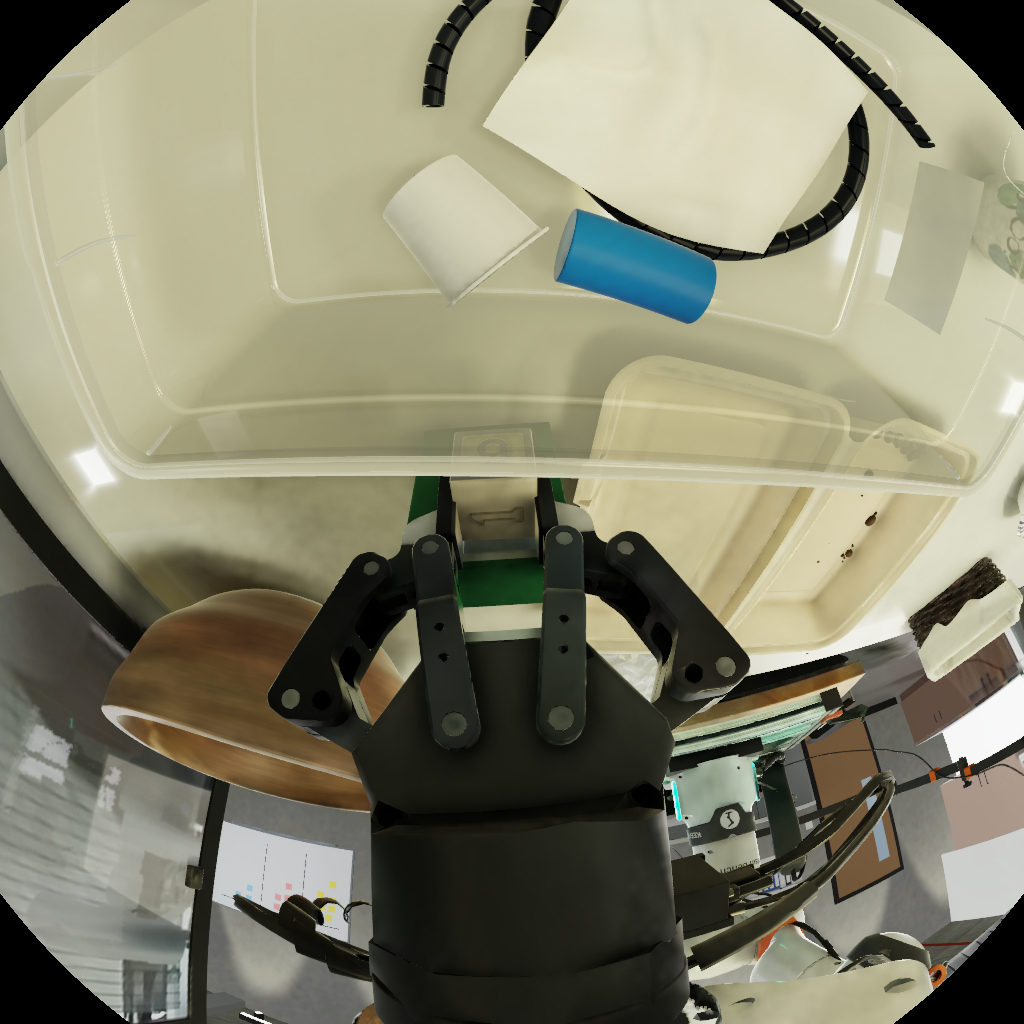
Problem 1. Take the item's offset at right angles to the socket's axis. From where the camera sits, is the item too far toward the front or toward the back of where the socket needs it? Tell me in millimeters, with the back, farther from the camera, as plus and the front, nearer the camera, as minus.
+2 mm
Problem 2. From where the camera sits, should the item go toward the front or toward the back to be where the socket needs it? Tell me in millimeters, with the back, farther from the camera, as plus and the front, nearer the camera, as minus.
-2 mm
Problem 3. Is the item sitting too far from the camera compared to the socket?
Yes
